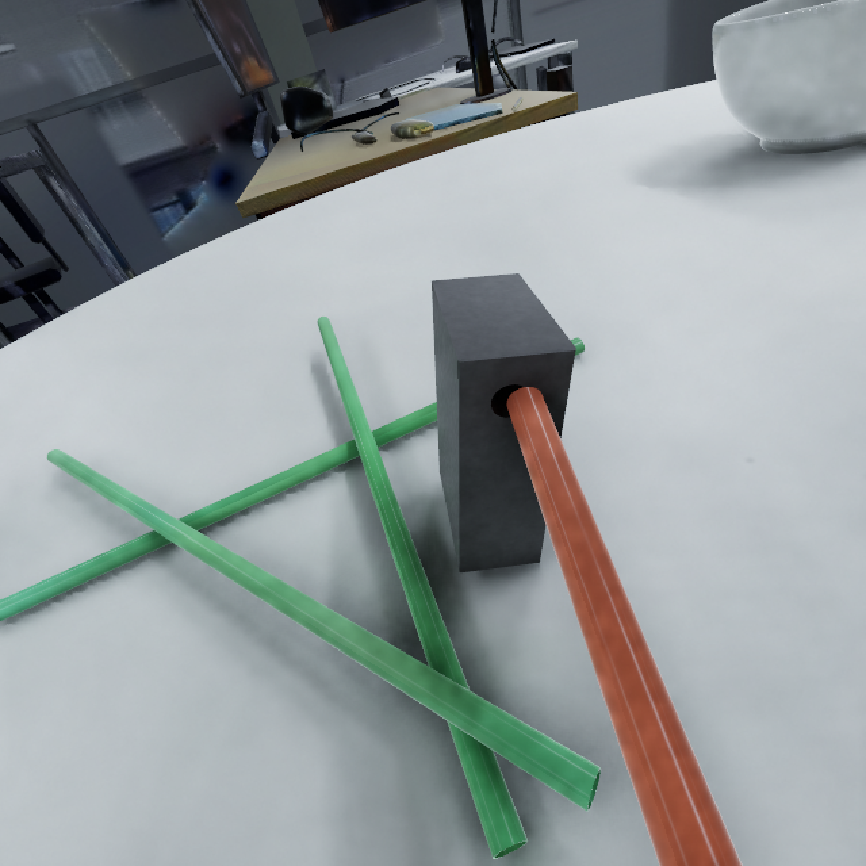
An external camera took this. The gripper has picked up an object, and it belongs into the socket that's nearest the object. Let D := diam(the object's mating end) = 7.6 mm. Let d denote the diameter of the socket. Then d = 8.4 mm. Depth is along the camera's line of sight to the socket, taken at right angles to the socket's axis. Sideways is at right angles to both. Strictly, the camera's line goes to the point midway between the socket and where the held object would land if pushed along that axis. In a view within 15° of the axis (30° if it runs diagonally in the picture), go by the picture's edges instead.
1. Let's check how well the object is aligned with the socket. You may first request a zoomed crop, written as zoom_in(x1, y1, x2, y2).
zoom_in(470, 380, 610, 520)
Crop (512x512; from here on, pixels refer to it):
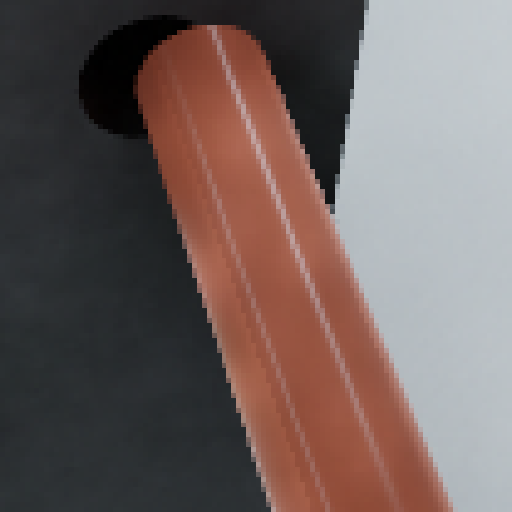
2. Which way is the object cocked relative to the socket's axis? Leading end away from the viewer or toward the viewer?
Toward
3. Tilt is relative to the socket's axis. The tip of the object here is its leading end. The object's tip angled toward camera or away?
toward
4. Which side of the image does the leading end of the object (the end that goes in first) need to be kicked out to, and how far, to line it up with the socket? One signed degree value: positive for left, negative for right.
3.4°
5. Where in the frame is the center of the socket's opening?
(149, 78)
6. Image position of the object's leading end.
(199, 77)
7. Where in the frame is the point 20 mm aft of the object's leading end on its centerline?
(301, 344)
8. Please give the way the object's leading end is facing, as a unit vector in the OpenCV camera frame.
[-0.11, -0.69, 0.71]
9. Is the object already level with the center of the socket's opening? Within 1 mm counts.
Yes
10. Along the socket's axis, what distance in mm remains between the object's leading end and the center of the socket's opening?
0.8 mm
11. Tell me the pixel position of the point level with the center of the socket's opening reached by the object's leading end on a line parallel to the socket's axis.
(196, 69)
